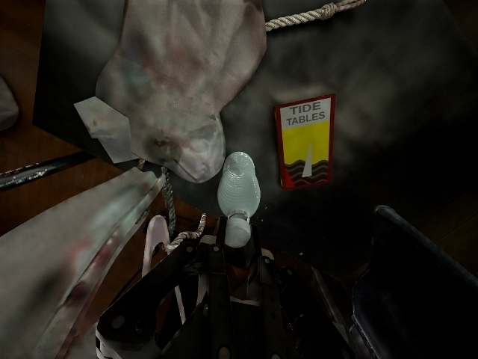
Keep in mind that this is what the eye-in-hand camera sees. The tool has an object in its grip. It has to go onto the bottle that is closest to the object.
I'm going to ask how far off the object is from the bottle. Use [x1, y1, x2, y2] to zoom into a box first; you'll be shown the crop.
[200, 170, 300, 270]
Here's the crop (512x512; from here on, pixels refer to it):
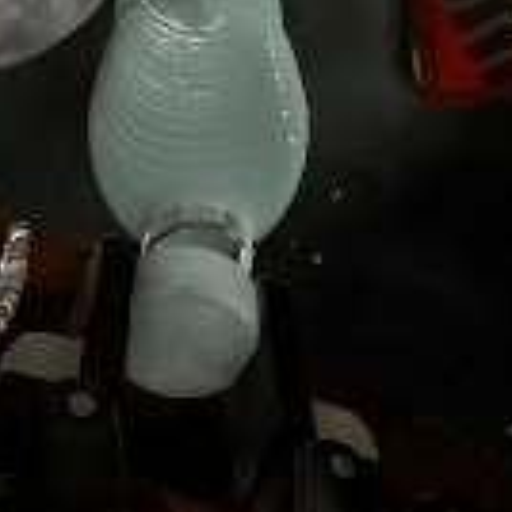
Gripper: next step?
Move the object 2.9 mm right. Then slide it straight on.
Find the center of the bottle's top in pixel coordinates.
(198, 265)
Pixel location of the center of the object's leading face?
(184, 302)
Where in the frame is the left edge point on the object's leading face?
(111, 303)
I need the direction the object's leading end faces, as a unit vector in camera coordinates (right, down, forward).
[-0.01, -0.44, 0.90]
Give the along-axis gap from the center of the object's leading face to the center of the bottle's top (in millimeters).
11.6
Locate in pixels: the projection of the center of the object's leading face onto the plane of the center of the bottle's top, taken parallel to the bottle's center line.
(184, 265)
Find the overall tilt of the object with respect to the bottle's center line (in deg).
1
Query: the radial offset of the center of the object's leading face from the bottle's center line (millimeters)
2.9
